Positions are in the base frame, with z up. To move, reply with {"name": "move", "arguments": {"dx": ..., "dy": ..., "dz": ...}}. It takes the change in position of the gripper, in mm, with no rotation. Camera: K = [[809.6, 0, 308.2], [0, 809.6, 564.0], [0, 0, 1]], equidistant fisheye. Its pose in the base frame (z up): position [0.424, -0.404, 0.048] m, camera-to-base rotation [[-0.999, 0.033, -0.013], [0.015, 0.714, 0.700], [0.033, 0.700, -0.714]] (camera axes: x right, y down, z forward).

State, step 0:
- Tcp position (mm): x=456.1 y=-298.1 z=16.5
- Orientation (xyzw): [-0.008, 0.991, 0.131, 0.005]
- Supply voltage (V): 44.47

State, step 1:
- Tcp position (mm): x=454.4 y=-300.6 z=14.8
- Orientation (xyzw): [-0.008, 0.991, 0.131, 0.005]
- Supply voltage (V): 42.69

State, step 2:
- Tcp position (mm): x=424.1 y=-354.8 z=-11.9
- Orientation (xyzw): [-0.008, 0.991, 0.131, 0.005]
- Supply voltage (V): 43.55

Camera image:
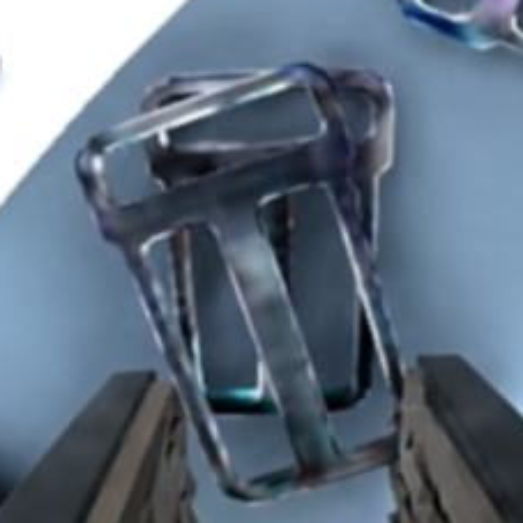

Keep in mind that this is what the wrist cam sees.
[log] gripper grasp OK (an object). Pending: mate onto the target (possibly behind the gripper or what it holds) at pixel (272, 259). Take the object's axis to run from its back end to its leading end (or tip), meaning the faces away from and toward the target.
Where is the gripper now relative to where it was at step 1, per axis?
x=-30.3 y=-54.2 z=-26.7
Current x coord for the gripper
424.1 mm
